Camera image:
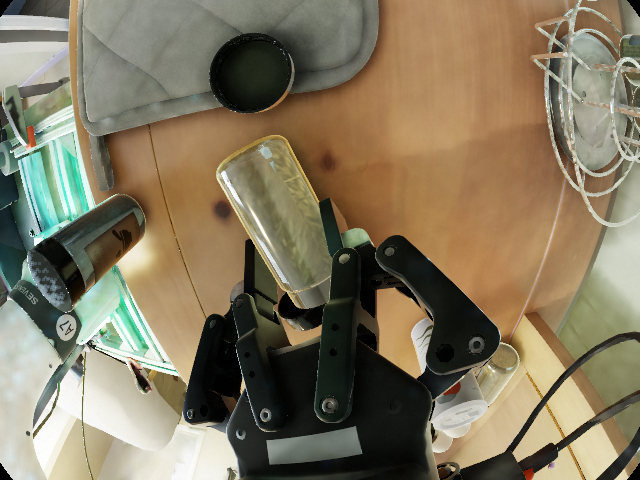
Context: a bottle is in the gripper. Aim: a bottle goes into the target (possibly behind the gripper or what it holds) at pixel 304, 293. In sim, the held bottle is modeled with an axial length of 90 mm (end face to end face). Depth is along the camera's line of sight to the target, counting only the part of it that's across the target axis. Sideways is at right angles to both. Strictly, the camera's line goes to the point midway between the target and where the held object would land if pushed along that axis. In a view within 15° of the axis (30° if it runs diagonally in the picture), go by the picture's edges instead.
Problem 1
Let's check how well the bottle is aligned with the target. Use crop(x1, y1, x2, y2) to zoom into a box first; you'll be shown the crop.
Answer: crop(200, 110, 460, 370)
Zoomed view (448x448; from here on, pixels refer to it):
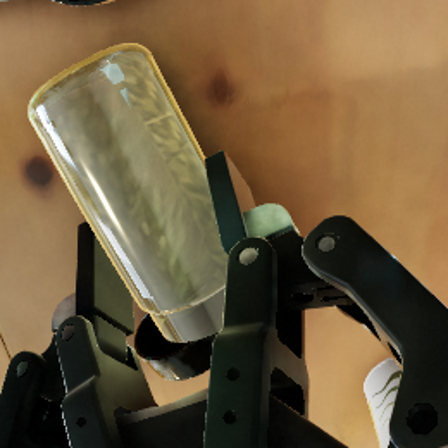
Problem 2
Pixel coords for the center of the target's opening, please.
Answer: (179, 315)
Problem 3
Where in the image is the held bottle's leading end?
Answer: (211, 305)
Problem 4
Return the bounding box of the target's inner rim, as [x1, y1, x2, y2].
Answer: [136, 277, 225, 357]
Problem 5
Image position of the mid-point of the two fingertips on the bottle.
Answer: (161, 201)
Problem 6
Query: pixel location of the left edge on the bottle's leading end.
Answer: (163, 335)
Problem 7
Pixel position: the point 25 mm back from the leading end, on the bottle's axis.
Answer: (177, 245)
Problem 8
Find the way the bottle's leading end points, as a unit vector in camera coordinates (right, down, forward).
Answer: [0.45, 0.85, 0.27]
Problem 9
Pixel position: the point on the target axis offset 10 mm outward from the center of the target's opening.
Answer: (164, 297)
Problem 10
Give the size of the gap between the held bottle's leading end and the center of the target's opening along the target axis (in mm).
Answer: 5 mm
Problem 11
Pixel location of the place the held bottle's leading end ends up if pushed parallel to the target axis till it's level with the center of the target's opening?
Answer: (218, 314)
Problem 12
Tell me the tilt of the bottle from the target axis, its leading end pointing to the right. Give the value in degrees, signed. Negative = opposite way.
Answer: -7
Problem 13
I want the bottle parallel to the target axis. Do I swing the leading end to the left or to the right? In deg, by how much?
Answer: Right, 7°
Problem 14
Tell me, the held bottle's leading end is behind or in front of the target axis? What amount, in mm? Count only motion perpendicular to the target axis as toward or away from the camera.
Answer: In front, 17 mm
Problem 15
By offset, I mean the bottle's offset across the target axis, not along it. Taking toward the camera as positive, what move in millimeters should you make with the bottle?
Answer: -17 mm
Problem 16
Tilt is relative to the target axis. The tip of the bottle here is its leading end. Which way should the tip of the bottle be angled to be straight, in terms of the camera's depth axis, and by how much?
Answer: Away from the camera, 6°
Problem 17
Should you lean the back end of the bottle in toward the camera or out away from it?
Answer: toward
